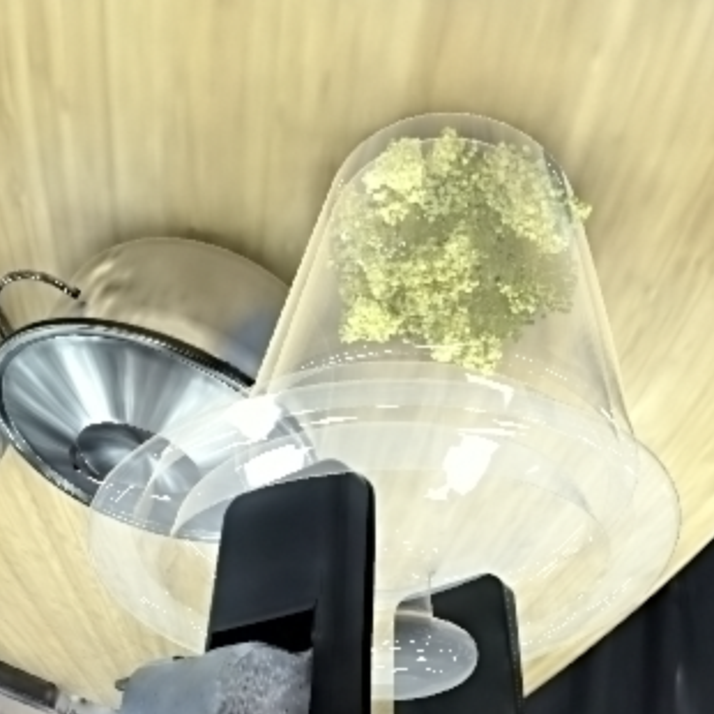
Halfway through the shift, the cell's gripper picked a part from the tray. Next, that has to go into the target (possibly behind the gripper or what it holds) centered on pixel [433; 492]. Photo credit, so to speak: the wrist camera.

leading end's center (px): (383, 514)
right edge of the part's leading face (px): (599, 505)
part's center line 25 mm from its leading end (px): (386, 656)
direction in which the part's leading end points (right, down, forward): [0.03, -0.67, 0.74]
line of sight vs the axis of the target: 56°
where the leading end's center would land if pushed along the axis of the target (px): (397, 419)
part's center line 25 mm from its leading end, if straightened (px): (360, 655)
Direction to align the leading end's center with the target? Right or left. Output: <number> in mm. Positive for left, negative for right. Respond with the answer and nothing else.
-8.7
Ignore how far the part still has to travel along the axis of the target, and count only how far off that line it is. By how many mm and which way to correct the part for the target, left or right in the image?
8.7 mm right
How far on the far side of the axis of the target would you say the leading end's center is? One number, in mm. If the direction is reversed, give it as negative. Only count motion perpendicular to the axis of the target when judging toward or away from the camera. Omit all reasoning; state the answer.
-22.6
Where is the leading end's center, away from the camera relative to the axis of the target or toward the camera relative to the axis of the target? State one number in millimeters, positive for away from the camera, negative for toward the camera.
-22.6
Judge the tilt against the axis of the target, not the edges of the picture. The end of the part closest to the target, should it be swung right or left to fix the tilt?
It should be swung right.
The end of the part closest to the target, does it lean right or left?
It leans left.
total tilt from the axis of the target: 9°
